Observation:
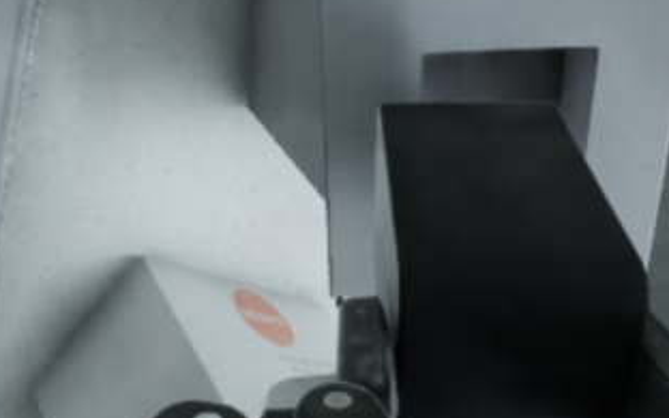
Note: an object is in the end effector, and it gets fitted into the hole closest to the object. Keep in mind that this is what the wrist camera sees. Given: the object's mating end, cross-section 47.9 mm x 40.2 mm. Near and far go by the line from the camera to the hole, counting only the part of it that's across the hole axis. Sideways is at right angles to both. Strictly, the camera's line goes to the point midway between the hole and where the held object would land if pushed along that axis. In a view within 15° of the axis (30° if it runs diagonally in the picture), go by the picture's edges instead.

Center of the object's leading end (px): [456, 179]
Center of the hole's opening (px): [503, 141]
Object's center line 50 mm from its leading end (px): [487, 303]
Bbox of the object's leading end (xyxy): [372, 102, 549, 250]
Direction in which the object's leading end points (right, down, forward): [0.05, -0.50, 0.86]
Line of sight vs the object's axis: 30°
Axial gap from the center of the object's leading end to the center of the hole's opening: 20 mm
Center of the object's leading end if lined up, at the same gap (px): [517, 177]
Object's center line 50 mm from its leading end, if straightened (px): [487, 302]
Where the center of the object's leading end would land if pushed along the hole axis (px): [446, 144]
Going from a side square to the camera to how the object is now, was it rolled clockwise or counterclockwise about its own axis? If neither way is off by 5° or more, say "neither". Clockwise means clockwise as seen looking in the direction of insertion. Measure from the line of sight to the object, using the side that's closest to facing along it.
Clockwise
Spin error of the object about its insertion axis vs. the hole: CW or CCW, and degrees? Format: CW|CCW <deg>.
CW 2
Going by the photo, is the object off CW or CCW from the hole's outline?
It's off 2° CW.
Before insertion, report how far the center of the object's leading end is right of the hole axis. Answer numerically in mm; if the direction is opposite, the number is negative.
-14
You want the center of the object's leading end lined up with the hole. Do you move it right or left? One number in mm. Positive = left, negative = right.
-14
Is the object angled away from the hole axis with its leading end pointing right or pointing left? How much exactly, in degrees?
0°
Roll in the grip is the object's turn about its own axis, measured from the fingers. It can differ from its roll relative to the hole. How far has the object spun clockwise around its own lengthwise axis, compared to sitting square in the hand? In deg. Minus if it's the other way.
0
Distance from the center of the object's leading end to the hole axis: 15 mm
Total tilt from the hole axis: 0°
